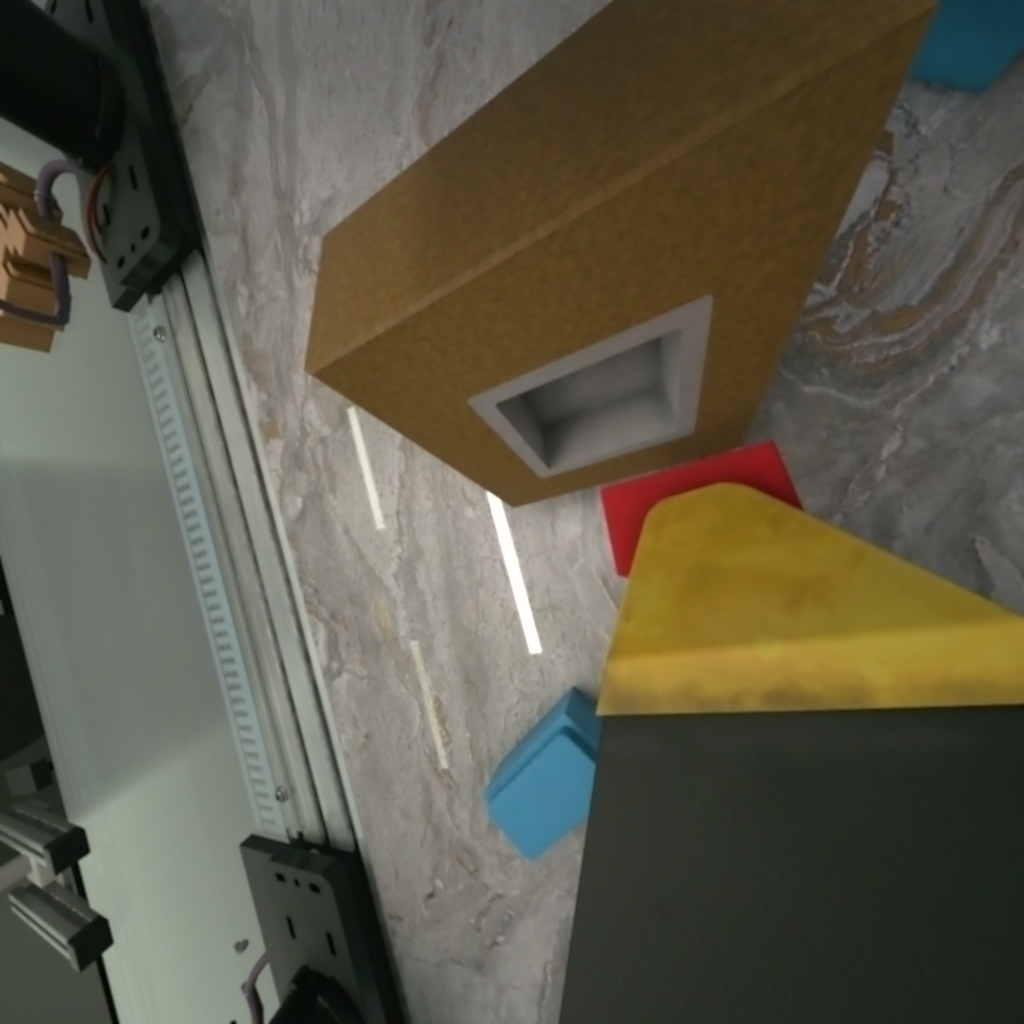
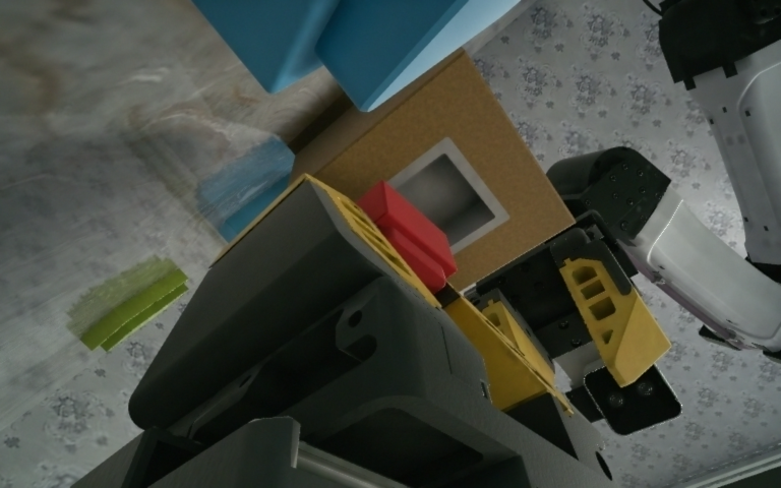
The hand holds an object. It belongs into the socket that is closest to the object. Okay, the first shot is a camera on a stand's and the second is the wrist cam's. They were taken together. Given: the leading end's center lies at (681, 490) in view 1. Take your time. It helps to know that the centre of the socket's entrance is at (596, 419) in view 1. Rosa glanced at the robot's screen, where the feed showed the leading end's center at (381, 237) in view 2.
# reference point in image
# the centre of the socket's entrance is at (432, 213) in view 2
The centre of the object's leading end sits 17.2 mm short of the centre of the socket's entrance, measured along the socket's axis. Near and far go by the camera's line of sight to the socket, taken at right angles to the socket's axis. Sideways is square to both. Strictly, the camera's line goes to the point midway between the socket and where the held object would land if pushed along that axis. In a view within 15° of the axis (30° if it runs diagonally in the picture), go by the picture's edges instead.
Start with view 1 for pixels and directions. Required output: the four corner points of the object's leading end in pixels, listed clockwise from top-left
(598, 488), (775, 438), (753, 492), (627, 521)
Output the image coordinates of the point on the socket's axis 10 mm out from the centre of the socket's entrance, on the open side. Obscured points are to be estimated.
(605, 456)
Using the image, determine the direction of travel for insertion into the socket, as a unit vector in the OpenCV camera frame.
[-0.11, -0.93, 0.34]
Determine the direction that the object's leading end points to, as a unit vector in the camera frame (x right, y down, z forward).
[-0.09, -0.94, 0.34]
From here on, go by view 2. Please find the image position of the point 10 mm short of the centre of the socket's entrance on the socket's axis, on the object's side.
(436, 228)
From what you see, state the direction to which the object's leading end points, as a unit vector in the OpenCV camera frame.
[-0.09, -0.59, 0.80]
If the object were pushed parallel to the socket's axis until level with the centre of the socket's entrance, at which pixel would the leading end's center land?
(378, 210)
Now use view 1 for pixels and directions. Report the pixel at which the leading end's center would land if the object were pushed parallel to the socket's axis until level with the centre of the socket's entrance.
(662, 429)
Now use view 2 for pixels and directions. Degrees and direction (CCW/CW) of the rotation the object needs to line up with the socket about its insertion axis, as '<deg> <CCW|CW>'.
5 CW
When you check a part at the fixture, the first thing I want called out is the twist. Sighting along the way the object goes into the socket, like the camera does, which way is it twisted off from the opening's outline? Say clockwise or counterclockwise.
counterclockwise
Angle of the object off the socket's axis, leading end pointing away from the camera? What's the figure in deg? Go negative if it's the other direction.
0
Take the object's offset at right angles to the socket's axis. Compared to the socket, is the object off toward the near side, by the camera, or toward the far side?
Toward the near side, 6.1 mm.
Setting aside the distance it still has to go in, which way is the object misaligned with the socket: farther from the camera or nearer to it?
Nearer
